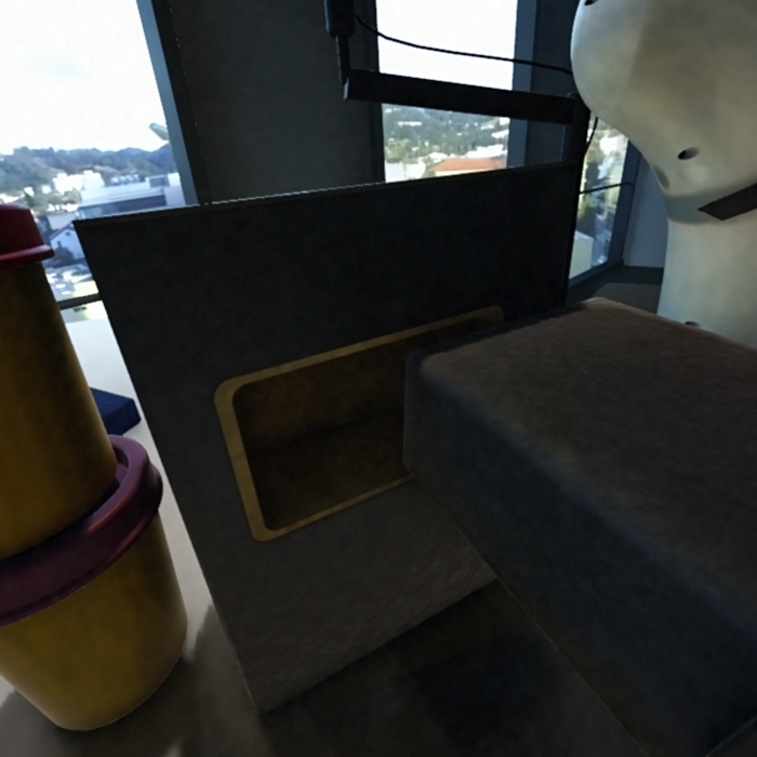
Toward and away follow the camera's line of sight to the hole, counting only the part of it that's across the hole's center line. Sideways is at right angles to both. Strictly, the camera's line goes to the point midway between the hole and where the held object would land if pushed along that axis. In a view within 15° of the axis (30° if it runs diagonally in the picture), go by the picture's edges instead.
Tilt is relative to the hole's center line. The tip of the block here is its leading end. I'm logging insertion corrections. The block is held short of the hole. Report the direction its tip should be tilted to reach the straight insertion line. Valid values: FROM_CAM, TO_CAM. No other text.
FROM_CAM
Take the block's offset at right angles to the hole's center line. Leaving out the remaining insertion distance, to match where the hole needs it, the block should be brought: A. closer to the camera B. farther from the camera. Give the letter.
A
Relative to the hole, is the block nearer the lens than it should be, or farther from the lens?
Farther
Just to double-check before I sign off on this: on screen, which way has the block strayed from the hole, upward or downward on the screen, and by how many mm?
Upward, 19.9 mm
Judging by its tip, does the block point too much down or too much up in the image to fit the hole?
up
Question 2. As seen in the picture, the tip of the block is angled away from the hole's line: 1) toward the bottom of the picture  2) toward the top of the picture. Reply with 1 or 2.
2
